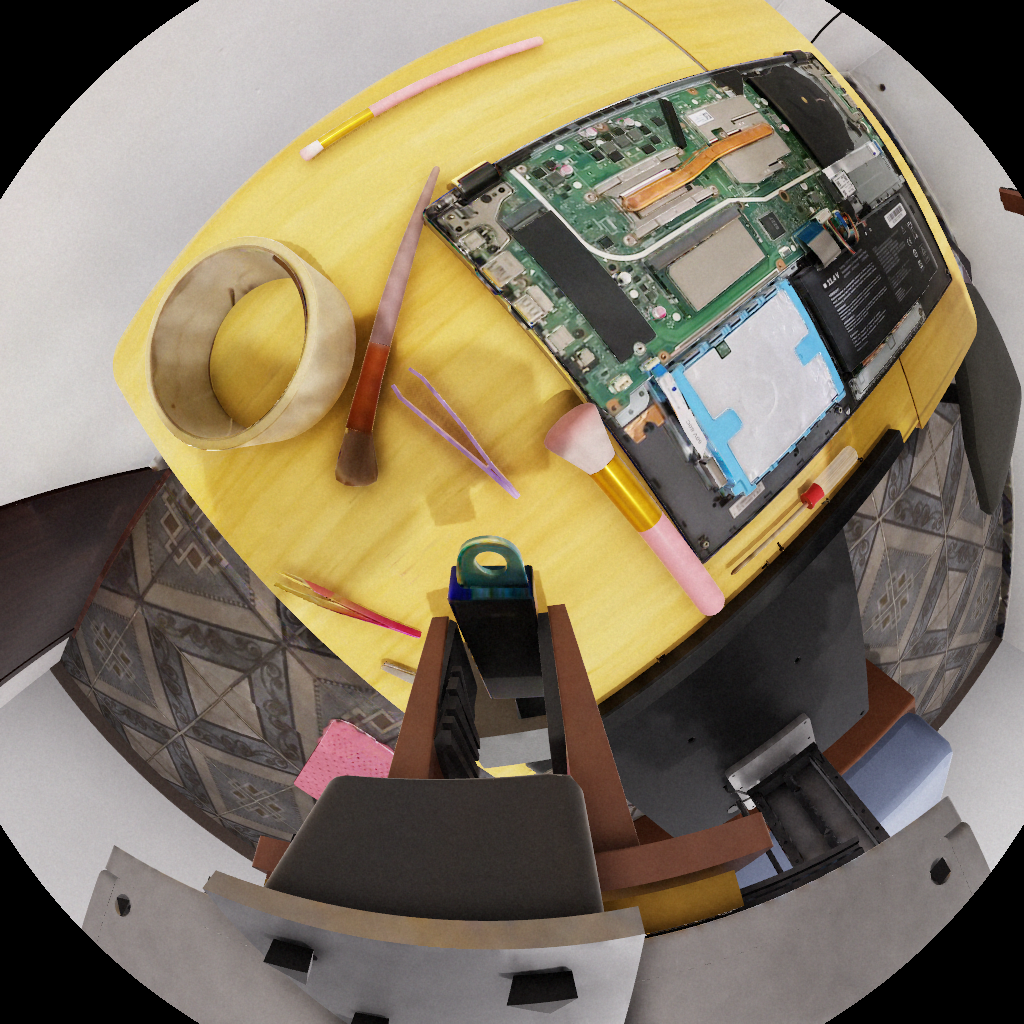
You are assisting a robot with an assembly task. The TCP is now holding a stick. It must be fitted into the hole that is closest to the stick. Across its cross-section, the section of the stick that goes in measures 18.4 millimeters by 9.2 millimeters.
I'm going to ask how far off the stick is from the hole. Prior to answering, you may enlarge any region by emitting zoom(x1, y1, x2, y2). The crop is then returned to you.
zoom(380, 520, 650, 790)
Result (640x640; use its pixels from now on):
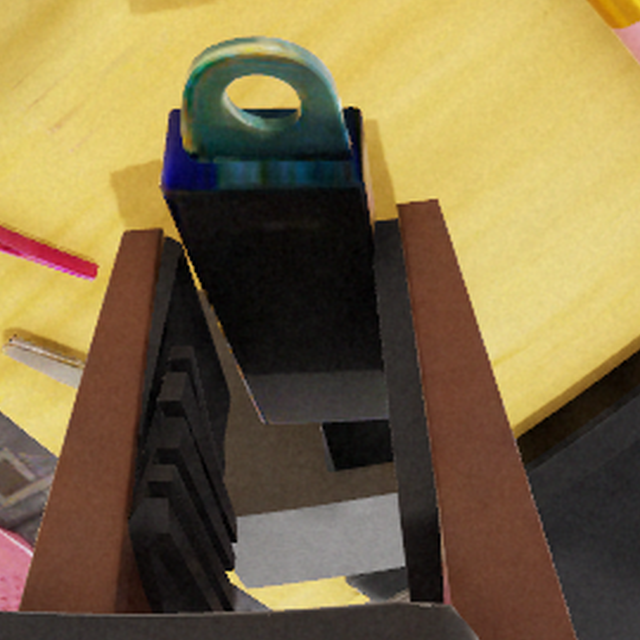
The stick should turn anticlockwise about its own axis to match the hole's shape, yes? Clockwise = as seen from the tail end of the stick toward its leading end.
yes
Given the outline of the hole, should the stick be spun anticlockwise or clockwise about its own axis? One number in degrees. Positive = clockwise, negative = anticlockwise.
-7
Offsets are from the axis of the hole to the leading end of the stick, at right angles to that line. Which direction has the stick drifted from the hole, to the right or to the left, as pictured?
It has drifted to the left.
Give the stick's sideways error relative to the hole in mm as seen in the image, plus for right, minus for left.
-5.9 mm
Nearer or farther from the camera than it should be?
nearer
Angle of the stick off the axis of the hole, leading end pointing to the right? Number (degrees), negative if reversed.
-1
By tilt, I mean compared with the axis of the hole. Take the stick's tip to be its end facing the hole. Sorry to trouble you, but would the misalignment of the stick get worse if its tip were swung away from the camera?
Yes
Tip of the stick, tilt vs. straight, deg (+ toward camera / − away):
-5°
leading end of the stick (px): (329, 393)
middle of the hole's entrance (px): (381, 436)
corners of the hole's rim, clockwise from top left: (320, 421), (433, 400), (444, 451), (327, 472)
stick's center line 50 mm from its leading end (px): (276, 170)
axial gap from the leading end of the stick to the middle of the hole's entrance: 30.1 mm
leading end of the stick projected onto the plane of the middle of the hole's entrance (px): (354, 481)
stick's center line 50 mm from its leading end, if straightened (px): (262, 142)
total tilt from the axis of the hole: 5°
